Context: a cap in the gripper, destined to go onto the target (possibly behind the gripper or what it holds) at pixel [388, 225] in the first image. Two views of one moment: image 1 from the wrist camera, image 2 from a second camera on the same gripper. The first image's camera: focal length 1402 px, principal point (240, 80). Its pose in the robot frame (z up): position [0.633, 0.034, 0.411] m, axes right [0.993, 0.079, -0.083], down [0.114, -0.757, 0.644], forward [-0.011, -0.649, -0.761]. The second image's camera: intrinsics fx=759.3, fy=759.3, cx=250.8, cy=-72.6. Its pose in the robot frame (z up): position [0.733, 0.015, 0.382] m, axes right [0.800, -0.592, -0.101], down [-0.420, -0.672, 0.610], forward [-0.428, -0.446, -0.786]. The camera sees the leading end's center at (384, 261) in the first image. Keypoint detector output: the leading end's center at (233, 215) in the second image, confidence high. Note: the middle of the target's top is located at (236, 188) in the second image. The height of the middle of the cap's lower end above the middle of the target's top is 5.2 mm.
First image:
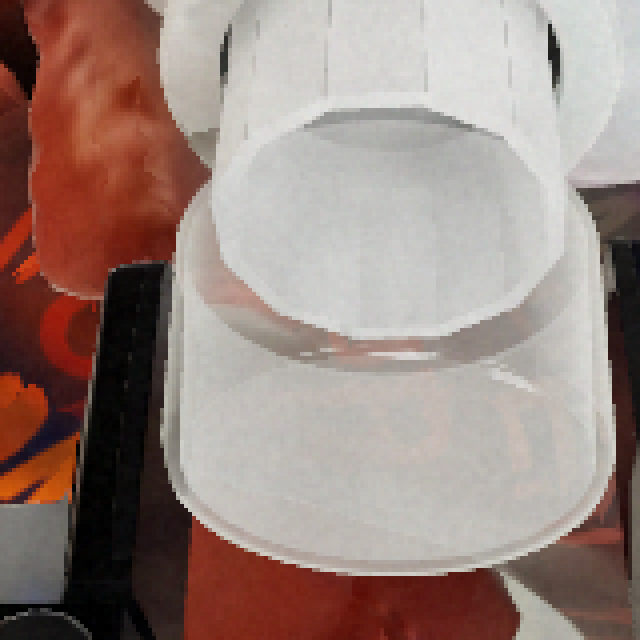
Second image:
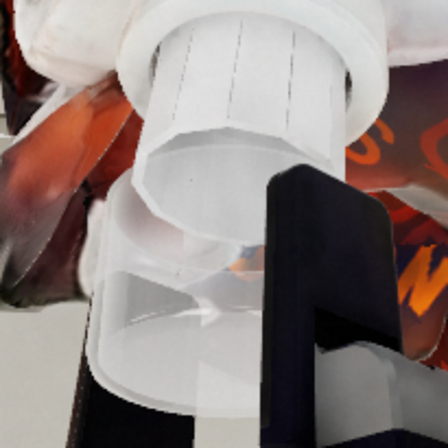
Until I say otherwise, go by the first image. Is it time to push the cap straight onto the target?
No. Swing the cap's back end 6° toward the viewer, pivoting on its leading end. Then guide it straight on.
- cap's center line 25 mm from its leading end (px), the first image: (387, 469)
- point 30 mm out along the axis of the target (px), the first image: (387, 452)
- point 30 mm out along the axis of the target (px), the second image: (214, 358)
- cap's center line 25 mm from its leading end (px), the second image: (227, 365)
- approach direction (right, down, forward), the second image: [0.10, -0.61, 0.79]
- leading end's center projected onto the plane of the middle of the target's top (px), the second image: (236, 190)
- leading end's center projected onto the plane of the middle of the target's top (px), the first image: (384, 227)
